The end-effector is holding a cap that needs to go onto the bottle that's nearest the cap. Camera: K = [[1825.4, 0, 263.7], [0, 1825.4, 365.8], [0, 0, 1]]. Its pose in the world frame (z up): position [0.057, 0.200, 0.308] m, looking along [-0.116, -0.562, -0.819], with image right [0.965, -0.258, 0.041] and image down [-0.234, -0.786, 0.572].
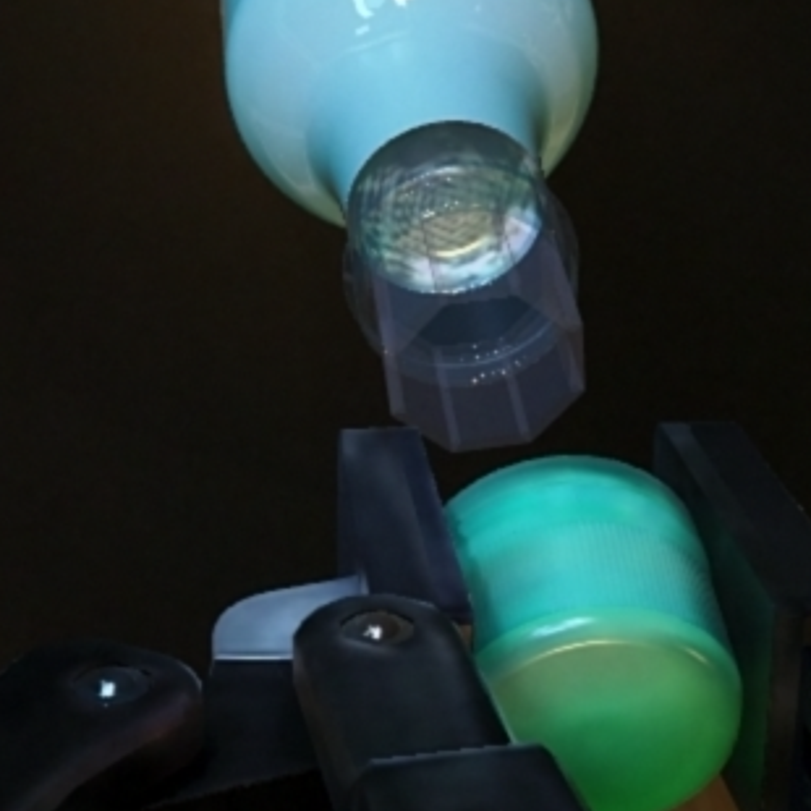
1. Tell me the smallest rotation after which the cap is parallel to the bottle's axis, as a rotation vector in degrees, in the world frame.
[0, 1, 0]
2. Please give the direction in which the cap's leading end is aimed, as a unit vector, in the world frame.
[0.01, -0.01, -1.00]
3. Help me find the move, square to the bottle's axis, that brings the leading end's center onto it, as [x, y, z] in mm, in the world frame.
[-1.9, 5.2, 0.0]
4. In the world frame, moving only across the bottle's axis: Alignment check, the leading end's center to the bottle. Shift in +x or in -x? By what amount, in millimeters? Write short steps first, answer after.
Move right ≈ -1.8 mm, along [1.00, 0.01, 0.00]
Move away from the camera ≈ -5.2 mm, along [0.01, -1.00, 0.00]
x: -1.8 × 1.0 + -5.2 × 0.01 = -1.9 mm
So: -x, 1.9 mm
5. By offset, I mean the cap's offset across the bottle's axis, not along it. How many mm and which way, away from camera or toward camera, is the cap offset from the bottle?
5.2 mm away from the camera.
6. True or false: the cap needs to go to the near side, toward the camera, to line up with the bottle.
True
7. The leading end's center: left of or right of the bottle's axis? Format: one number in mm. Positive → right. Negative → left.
1.8
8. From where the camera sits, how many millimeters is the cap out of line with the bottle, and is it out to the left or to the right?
1.8 mm, to the right
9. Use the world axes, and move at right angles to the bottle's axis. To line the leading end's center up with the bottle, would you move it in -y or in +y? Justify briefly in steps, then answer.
Move right ≈ -1.8 mm, along [1.00, 0.01, 0.00]
Move away from the camera ≈ -5.2 mm, along [0.01, -1.00, 0.00]
y: -1.8 × 0.01 + -5.2 × -1.0 = 5.2 mm
So: +y
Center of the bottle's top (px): [485, 370]
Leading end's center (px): [555, 567]
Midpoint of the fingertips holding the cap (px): [531, 525]
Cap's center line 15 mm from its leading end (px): [583, 688]
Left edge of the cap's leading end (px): [414, 599]
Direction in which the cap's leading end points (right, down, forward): [-0.03, -0.57, 0.82]
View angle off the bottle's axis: 36°
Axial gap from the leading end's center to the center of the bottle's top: 24.1 mm
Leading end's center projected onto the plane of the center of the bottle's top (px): [513, 407]
